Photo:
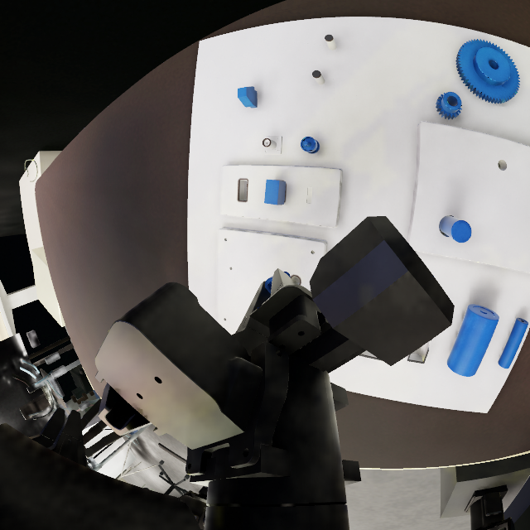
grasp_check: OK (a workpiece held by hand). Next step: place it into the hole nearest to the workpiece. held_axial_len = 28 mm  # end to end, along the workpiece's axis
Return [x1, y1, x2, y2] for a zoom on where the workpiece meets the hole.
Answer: [260, 220, 360, 320]
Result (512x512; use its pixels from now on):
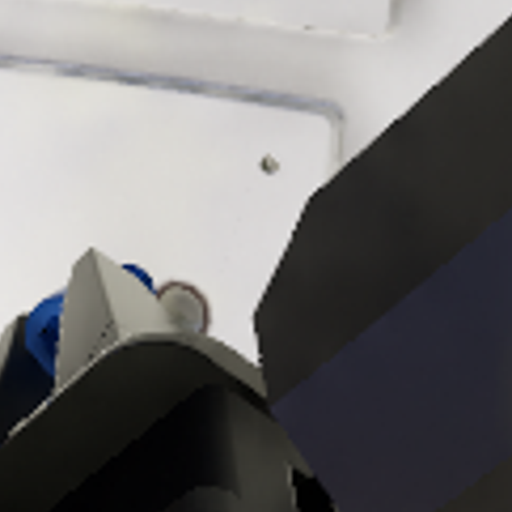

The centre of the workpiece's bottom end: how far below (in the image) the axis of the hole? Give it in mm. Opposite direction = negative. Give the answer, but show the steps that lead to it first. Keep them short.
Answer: Leading end at (132, 286), hole at (180, 313)
Gap along the axis ≈ 30.1 mm
Pushed straight in, it lands at (188, 240)
Its miss has a component of 74.3 px up in the image
Scale that way ≈ 5.31 px/mm
Offset = 74.3 / 5.31 = 14.0 mm
=> -14.0

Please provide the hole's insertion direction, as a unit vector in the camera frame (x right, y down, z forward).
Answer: [0.41, -0.24, 0.88]

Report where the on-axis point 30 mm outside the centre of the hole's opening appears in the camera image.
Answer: (124, 367)
